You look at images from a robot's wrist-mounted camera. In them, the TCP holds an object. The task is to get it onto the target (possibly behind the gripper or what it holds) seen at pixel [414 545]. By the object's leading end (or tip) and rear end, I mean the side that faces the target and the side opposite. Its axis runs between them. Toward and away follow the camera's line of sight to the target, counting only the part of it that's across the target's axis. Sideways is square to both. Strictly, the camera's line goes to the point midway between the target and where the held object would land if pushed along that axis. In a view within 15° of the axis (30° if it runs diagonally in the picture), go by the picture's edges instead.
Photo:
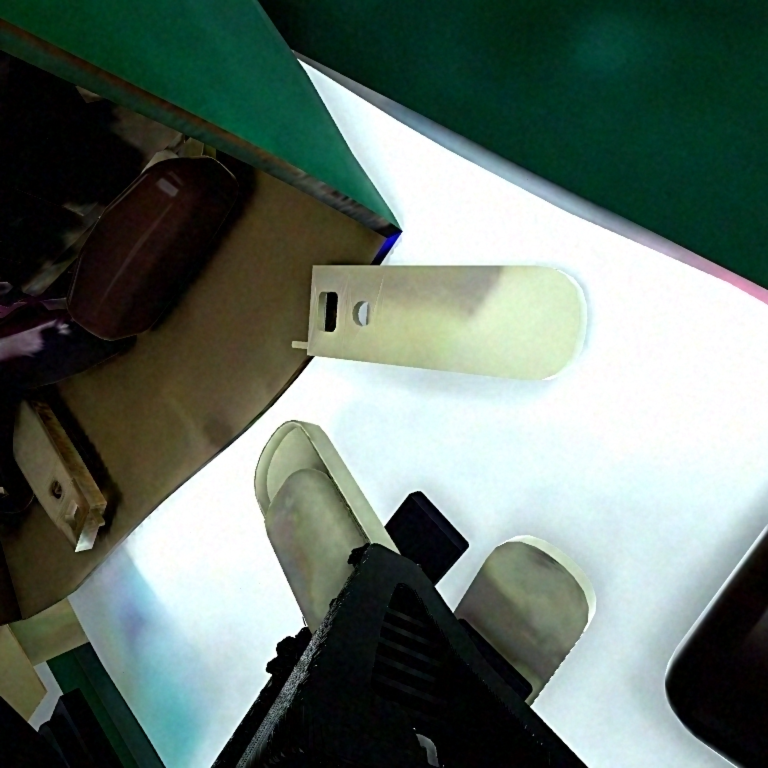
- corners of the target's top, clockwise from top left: [409, 491], [462, 550], [420, 598], [371, 540]
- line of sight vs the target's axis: 36°
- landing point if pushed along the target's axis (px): [431, 535]
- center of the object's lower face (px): [355, 571]
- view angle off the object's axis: 48°
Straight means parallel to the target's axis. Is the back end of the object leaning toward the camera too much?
No
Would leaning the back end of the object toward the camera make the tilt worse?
No
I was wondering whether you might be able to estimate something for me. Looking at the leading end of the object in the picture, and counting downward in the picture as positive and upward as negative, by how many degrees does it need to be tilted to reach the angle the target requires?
-15°
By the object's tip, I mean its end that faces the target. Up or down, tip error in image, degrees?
Down 15°
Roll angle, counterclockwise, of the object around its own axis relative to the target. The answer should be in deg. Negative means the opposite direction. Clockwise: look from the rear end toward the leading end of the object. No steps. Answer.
1
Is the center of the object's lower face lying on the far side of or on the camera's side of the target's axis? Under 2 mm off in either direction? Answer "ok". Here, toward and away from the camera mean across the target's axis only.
camera's side
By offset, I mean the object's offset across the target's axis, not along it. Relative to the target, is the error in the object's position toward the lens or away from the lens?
Toward the lens
